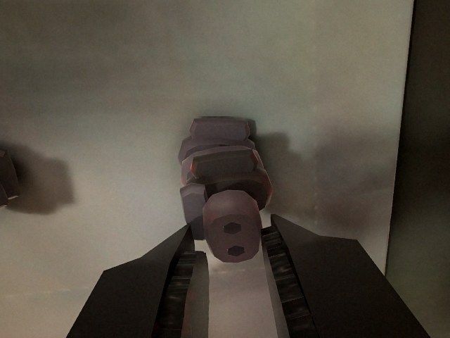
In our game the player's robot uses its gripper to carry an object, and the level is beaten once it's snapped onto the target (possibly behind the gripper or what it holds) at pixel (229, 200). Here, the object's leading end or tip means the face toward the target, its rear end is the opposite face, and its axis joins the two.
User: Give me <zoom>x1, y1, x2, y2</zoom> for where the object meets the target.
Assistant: <zoom>170, 160, 310, 300</zoom>
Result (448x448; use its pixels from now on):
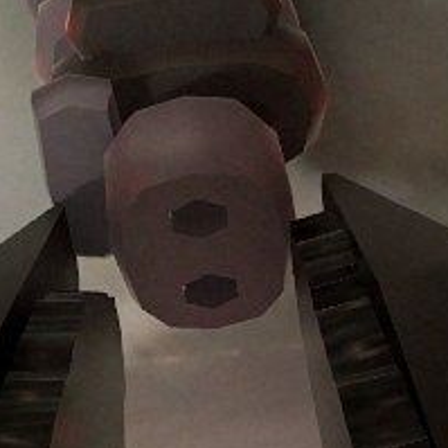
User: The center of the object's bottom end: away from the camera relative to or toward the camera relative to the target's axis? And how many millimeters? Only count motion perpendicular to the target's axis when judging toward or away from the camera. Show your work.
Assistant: Leading end at (197, 179), target at (189, 129)
Gap along the axis ≈ 2.6 mm
Pushed straight on, it lands at (194, 159)
Its miss has a component of 30.3 px away from the camera
Scale that way ≈ 10.31 px/mm
Offset = 30.3 / 10.31 = 2.9 mm
=> 2.9 mm away
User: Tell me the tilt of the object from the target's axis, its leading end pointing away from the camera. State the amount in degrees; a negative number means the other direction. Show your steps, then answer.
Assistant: Leading end at (197, 179)
10 mm back along its center line: (208, 288)
If it were straight, that would be at (207, 267)
The difference has a component of 23.0 px away from the camera
At about 10.55 px/mm, that's 23.0 / 10.55 = 2.2 mm
Its rear end leans asin(2.2 / 10) = 13° that way, so its leading end points toward the camera
=> -13
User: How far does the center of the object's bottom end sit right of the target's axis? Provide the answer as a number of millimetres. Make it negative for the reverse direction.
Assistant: 0.1
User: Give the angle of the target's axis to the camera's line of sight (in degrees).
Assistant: 36
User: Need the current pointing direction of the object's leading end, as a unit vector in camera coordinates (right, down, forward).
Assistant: [-0.07, -0.70, 0.71]
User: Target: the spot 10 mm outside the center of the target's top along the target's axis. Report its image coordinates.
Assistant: (198, 212)
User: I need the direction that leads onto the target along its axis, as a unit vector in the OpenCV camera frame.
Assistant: [-0.06, -0.53, 0.85]
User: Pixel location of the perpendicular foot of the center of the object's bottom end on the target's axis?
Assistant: (191, 149)
